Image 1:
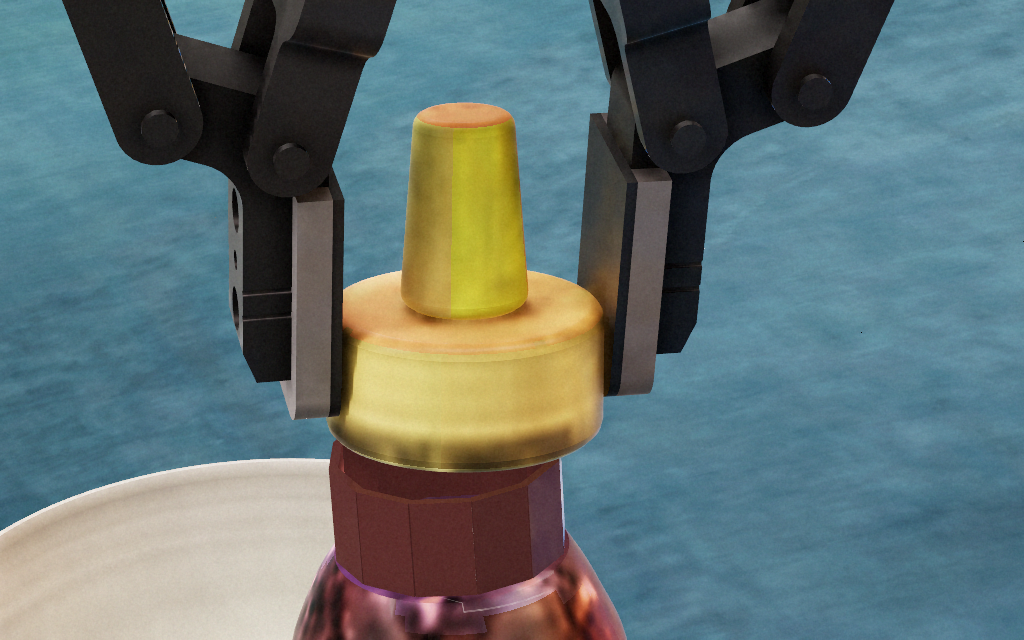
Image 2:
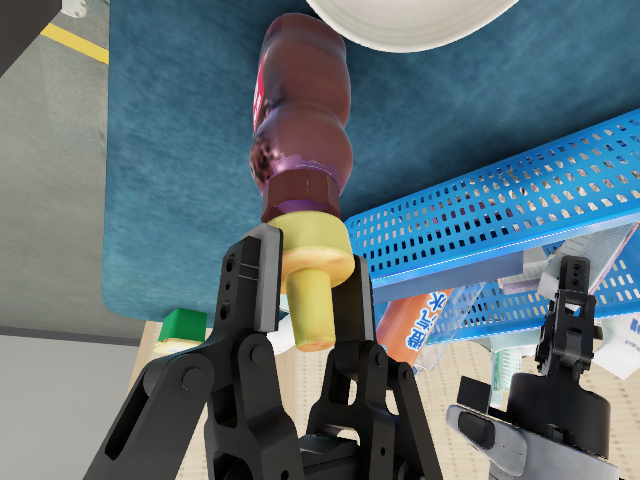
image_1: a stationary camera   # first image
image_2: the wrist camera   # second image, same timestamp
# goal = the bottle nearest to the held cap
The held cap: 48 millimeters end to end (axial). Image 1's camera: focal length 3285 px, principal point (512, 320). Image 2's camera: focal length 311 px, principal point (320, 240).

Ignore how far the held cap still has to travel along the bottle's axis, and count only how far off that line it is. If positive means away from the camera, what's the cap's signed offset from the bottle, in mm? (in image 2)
+4 mm

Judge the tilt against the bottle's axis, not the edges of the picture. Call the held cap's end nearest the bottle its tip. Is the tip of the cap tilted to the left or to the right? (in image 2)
The tip is tilted to the left.

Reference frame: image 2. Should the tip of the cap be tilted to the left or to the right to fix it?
The tip should be tilted to the right.
